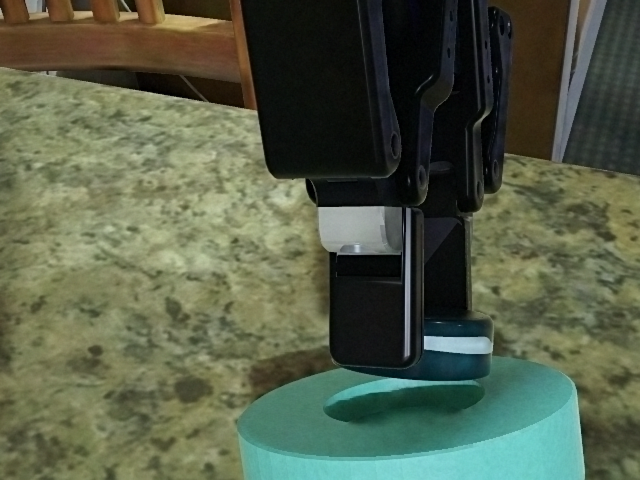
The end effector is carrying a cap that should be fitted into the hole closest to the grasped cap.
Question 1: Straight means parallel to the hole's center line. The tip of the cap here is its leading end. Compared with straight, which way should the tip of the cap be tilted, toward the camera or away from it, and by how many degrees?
Away from the camera, 5°

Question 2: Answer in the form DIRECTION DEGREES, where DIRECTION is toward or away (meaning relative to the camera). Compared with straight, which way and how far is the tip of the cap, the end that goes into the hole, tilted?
toward 5

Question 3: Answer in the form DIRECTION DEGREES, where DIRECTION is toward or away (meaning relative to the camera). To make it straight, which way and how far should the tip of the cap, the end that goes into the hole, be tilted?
away 5

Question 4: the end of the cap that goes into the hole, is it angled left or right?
left

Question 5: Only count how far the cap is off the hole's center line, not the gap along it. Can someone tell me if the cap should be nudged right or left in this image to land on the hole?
It should be nudged left.

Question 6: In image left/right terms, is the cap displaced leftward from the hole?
No

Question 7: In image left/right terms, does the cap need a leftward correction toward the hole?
Yes
